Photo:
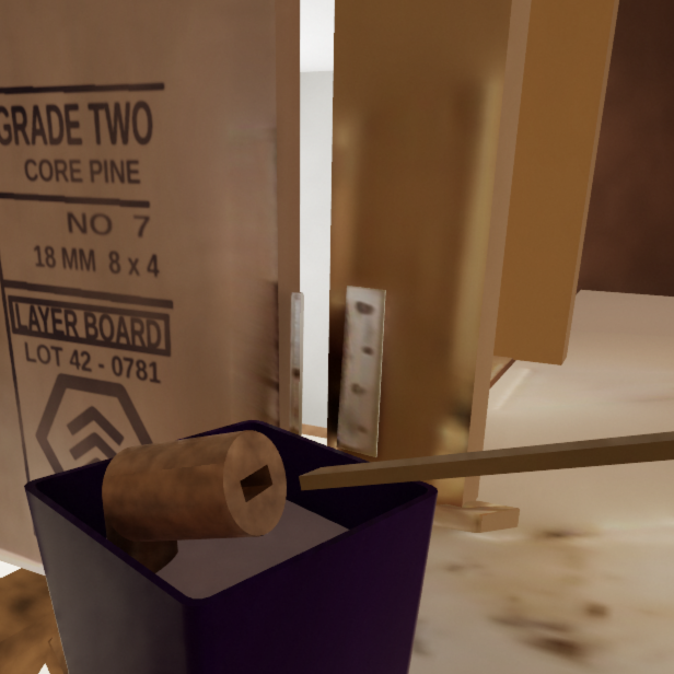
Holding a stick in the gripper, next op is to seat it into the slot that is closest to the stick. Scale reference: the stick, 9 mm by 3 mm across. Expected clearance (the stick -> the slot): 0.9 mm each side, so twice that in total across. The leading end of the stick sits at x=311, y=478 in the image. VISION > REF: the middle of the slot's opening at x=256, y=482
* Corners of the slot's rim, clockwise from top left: x=239, y=481, x=267, y=464, x=272, y=484, x=245, y=502
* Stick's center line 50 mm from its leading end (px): x=554, y=456
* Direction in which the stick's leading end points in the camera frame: [-0.85, 0.10, 0.51]
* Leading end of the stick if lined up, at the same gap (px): x=303, y=478
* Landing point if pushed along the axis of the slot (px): x=265, y=482
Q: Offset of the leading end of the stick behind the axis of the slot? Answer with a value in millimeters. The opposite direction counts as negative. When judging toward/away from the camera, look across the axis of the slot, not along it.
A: 3.0
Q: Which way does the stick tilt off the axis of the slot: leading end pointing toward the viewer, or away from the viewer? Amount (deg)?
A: Away, 1 degree
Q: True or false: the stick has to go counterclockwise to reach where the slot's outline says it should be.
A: True.
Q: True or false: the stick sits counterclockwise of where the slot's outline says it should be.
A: False.
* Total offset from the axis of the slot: 3.0 mm
